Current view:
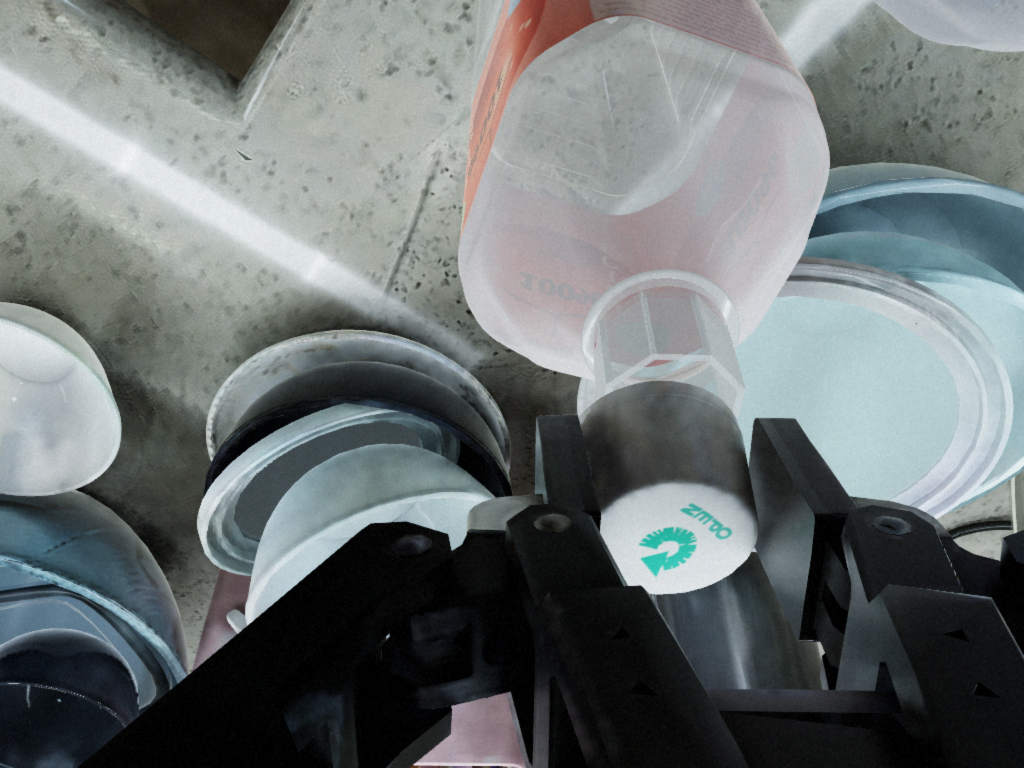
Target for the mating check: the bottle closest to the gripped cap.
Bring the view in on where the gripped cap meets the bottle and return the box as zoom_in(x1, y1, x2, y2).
zoom_in(470, 260, 790, 580)
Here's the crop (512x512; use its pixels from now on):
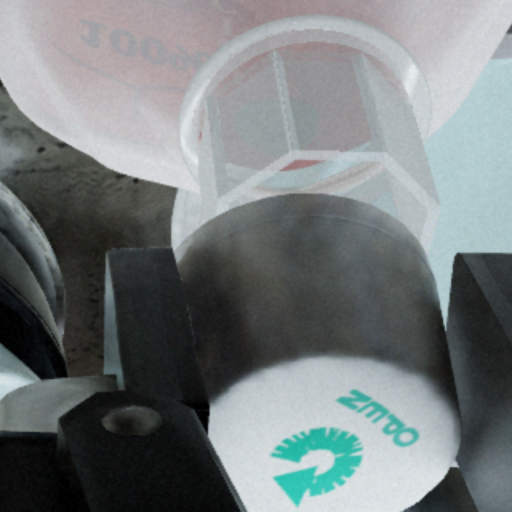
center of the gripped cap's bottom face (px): x=292, y=298
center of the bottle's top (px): x=322, y=238
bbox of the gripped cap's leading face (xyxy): [153, 190, 432, 395]
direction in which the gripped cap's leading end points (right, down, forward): [0.00, -0.64, 0.77]
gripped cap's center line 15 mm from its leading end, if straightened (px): x=307, y=393
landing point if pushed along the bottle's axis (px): x=286, y=266
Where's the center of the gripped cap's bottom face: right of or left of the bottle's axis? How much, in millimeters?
4.7 mm left
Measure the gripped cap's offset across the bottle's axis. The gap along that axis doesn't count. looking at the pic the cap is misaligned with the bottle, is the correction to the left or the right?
to the right
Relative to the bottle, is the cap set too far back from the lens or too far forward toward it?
Too far back from the lens, 3.6 mm.
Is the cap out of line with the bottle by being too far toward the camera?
No
